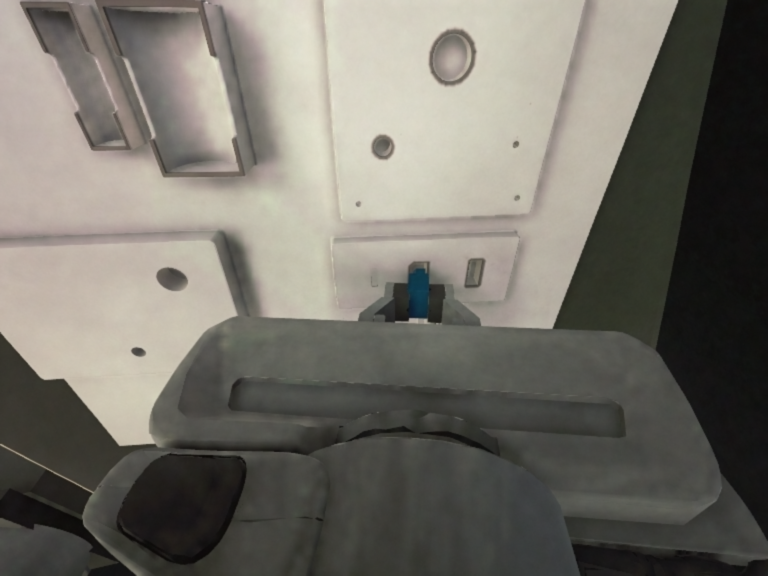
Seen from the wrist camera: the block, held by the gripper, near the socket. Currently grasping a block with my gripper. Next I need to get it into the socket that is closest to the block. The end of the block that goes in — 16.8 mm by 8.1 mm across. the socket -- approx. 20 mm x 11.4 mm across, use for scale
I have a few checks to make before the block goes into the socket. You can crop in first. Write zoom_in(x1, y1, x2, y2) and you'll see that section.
zoom_in(380, 230, 480, 330)
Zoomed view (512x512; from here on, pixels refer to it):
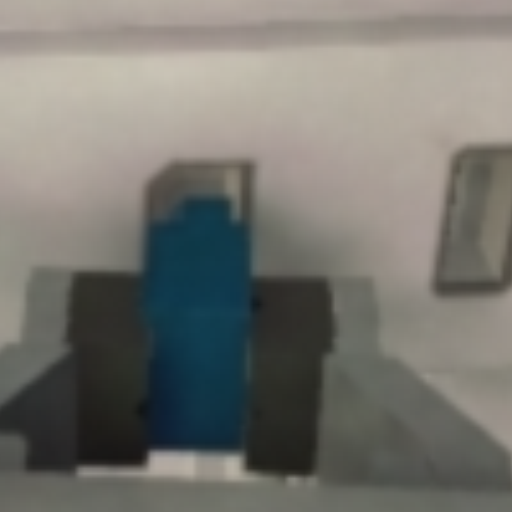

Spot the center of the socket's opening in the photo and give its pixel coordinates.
[195, 236]

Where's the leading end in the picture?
[200, 252]

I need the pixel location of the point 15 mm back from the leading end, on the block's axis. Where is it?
[198, 324]

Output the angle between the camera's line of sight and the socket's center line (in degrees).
35

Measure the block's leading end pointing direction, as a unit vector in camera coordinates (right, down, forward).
[0.10, -0.59, 0.80]

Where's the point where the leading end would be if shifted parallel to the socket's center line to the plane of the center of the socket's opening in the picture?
[196, 236]

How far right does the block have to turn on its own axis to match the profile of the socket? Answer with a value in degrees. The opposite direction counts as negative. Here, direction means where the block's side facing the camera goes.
3

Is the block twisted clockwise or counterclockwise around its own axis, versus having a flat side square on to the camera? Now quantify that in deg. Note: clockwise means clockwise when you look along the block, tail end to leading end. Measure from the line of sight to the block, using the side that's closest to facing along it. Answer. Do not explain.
1 degree counterclockwise

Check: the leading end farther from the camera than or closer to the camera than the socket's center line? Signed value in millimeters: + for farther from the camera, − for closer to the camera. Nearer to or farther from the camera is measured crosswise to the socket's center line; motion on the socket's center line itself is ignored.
0.1
